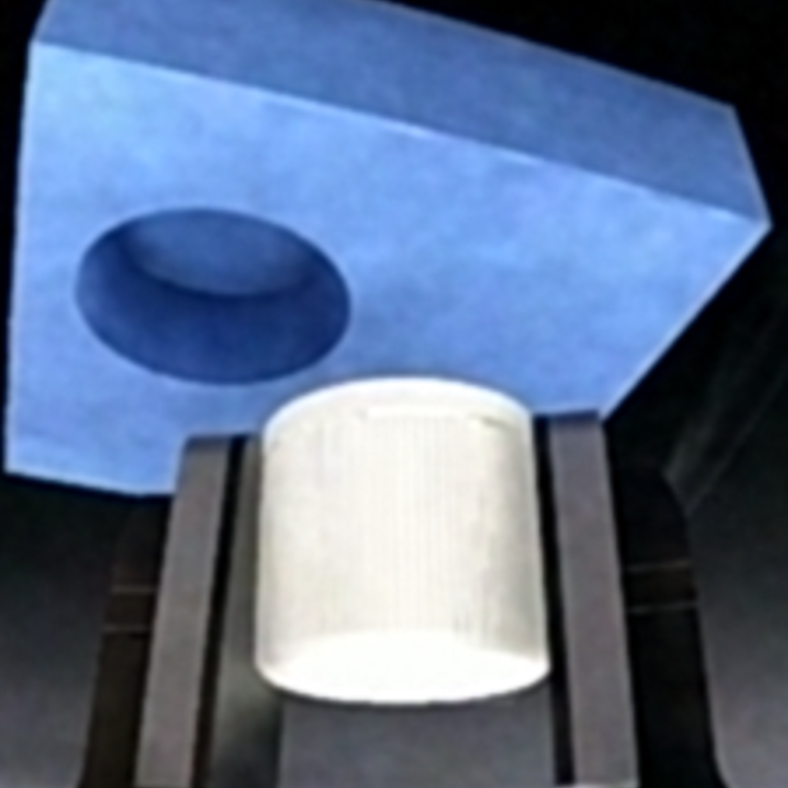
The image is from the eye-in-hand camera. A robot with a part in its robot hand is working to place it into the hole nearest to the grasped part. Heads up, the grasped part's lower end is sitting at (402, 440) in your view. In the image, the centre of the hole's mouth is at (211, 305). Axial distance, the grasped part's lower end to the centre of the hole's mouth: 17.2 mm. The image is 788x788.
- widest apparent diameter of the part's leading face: 274 px
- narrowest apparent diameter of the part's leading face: 114 px
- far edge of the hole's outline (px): (215, 385)
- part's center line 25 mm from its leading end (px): (404, 674)
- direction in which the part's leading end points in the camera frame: [-0.01, -0.88, 0.47]
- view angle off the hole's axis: 52°
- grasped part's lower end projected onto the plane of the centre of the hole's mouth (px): (401, 313)
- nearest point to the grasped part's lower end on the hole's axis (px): (195, 432)
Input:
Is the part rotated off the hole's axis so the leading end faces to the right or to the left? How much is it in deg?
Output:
left, 1°
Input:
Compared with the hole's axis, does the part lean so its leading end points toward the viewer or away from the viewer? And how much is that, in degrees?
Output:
toward, 7°
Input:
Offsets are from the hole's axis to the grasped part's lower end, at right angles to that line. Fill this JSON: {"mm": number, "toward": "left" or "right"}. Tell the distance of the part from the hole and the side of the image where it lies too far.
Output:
{"mm": 21.9, "toward": "right"}
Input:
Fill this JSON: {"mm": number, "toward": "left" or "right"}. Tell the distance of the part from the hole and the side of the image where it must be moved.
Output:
{"mm": 21.9, "toward": "left"}
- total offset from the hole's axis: 21.9 mm
